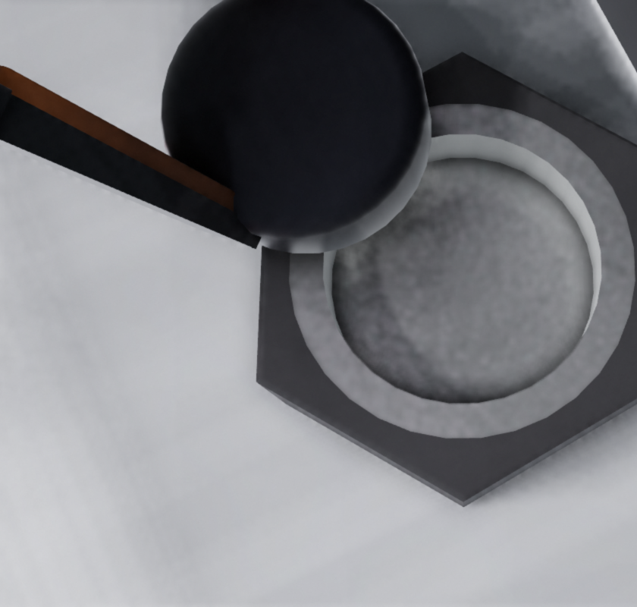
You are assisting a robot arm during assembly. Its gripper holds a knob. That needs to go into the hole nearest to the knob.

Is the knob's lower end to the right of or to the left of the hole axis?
Left
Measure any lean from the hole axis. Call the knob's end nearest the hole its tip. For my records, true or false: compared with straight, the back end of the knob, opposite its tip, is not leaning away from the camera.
True
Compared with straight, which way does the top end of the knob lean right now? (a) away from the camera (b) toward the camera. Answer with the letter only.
b
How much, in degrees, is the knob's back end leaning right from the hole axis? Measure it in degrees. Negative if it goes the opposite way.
-3
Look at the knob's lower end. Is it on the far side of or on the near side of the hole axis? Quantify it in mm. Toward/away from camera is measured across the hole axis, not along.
28.9 mm to the far side
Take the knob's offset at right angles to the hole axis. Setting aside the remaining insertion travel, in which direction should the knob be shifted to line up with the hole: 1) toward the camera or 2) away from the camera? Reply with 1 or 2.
1
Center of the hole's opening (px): (462,264)
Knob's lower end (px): (309,134)
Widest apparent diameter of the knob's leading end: 246 px
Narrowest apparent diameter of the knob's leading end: 235 px
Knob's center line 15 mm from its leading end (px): (293,108)
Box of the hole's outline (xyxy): [323, 134, 600, 403]
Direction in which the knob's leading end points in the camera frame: [0.01, 0.12, 0.99]
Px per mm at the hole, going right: 5.6
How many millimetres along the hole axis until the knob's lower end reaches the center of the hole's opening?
Unclear from nearly end-on: about 0 to 20 mm. A look from the side would settle it.
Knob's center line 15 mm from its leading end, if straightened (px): (296,100)
